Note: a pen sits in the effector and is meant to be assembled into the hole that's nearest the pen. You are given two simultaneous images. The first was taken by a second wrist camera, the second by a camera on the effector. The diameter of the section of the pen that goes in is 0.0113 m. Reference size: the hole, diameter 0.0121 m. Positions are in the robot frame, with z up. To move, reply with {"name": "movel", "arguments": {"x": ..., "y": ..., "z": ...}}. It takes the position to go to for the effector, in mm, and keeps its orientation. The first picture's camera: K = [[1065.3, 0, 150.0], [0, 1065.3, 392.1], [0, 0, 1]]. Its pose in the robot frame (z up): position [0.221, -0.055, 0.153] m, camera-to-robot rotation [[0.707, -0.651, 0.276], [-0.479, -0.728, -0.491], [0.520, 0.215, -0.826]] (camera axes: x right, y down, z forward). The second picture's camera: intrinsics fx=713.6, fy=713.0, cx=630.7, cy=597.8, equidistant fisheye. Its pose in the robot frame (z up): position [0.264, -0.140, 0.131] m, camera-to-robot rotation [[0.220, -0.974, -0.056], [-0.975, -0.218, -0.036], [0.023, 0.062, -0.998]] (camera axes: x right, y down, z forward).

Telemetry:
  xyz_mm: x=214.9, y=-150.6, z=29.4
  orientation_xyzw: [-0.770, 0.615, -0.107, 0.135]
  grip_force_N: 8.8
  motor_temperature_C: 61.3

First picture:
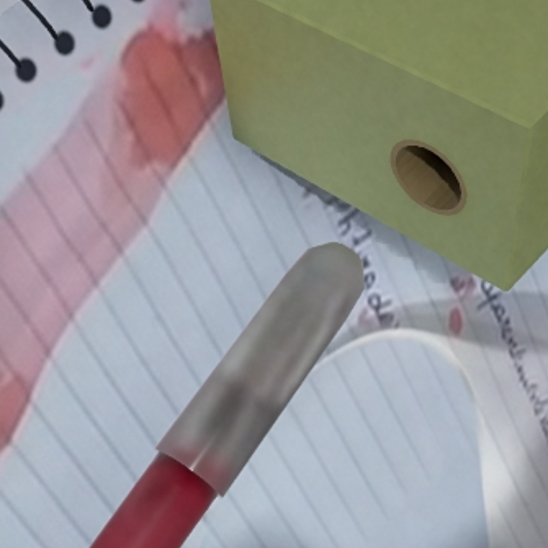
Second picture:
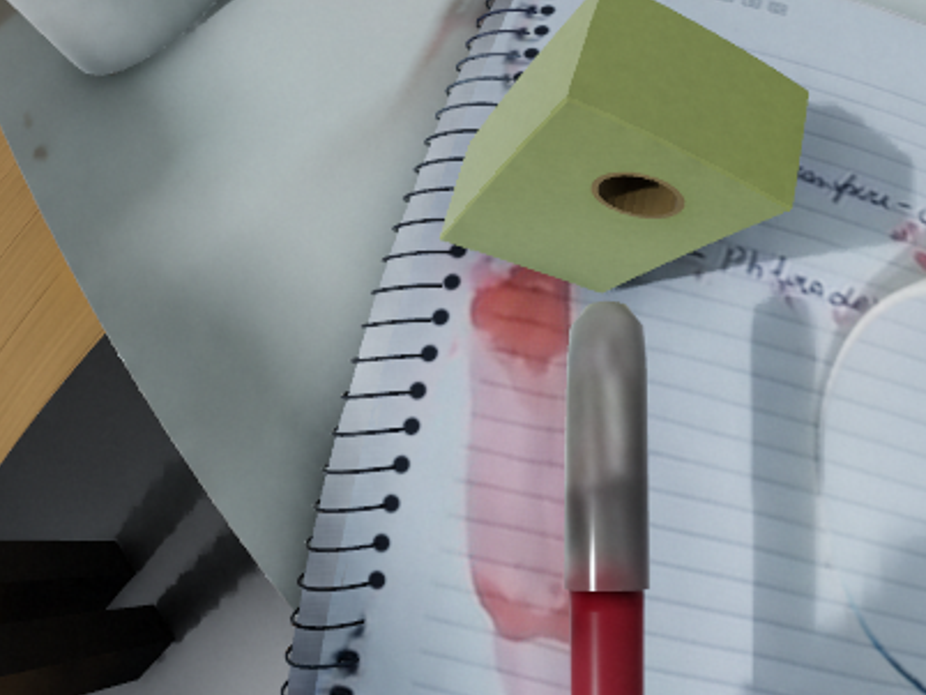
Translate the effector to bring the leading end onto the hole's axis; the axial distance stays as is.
{"name": "movel", "arguments": {"x": 214.9, "y": -151.4, "z": 29.2}}

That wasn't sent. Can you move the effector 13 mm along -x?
{"name": "movel", "arguments": {"x": 201.9, "y": -150.6, "z": 29.4}}
